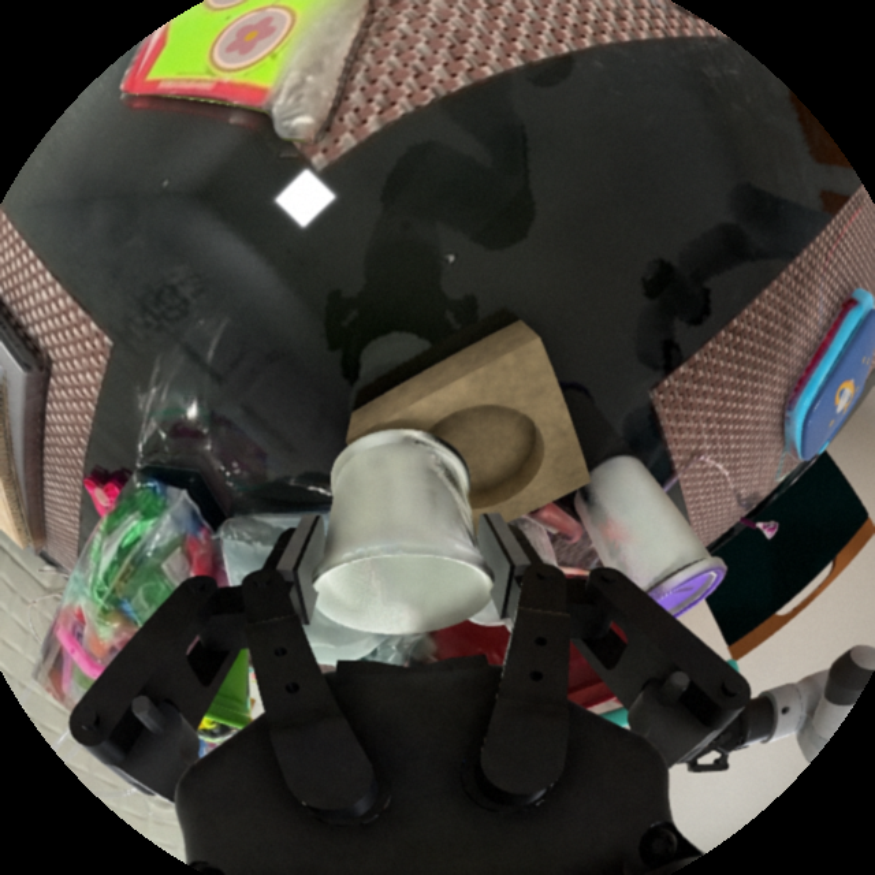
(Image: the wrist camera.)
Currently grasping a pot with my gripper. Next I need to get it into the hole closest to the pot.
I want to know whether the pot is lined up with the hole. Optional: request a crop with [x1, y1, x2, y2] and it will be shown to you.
[210, 290, 730, 810]
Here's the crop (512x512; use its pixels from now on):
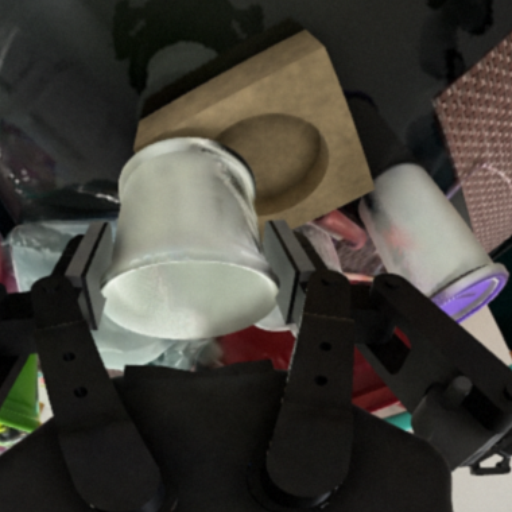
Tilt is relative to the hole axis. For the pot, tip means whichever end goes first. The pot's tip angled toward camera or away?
toward
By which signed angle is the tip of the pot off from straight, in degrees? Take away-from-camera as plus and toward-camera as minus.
-2°
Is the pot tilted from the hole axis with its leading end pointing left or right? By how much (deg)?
Right, 1°
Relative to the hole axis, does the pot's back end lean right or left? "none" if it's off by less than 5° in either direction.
none
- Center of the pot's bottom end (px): (187, 190)
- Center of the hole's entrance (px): (265, 171)
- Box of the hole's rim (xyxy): [199, 113, 328, 216]
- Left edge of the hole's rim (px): (199, 181)
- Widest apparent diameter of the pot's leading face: 135 px
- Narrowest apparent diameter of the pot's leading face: 97 px
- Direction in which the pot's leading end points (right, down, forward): [-0.08, -0.60, 0.80]
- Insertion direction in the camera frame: [-0.09, -0.57, 0.81]
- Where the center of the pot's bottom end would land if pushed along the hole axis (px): (187, 180)
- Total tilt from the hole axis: 2°
